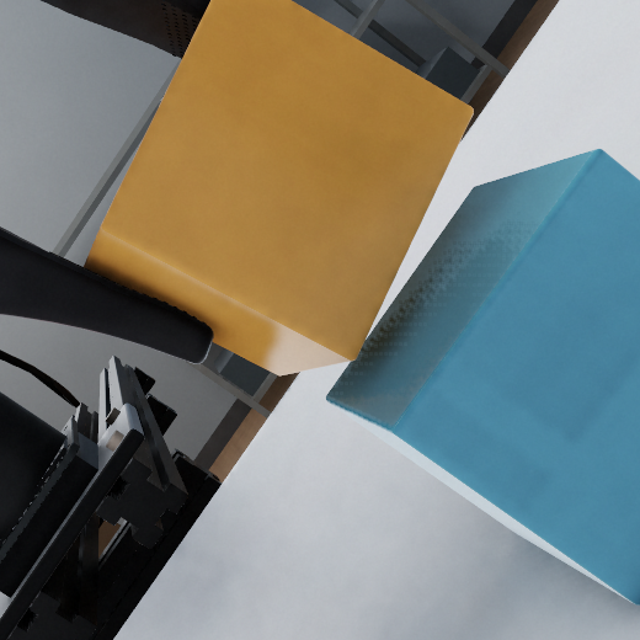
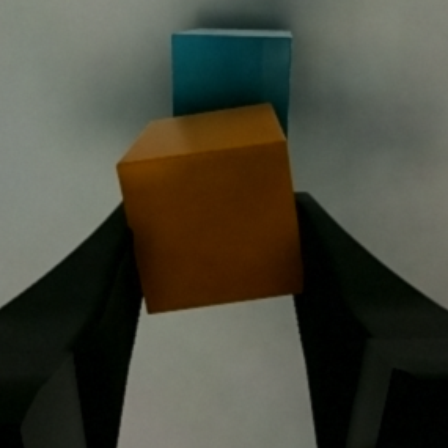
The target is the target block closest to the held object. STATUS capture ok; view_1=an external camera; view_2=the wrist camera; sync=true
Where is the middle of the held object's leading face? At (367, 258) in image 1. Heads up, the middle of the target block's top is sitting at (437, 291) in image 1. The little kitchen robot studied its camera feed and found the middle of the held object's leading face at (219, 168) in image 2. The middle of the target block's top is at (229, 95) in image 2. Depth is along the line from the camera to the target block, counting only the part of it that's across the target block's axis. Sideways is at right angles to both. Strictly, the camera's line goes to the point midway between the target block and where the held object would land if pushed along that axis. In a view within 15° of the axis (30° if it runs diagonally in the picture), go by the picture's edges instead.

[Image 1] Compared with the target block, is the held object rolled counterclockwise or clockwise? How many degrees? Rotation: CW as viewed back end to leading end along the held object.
9 deg counterclockwise
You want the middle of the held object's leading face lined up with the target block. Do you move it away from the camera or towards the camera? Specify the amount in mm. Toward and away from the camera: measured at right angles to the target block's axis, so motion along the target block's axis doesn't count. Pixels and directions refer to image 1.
24.1 mm towards
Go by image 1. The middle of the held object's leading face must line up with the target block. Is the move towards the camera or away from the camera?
Towards
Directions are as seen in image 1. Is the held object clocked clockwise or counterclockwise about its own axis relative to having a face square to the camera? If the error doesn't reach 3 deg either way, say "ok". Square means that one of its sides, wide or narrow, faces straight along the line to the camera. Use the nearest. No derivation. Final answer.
Counterclockwise
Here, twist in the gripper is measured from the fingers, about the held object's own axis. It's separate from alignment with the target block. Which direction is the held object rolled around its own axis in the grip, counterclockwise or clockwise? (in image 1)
Counterclockwise
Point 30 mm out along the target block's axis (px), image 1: (261, 159)
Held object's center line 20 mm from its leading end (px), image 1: (258, 198)
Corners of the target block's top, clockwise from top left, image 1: (473, 181), (601, 142), (390, 434), (319, 398)
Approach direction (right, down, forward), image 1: [0.82, 0.55, 0.16]
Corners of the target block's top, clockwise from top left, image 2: (170, 33), (292, 36), (287, 155), (171, 148)
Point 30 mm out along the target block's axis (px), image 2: (213, 118)
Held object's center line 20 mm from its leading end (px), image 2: (217, 194)
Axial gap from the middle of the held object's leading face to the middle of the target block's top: 5.9 mm
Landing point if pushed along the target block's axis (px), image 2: (222, 161)
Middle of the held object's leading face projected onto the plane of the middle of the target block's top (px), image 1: (396, 280)
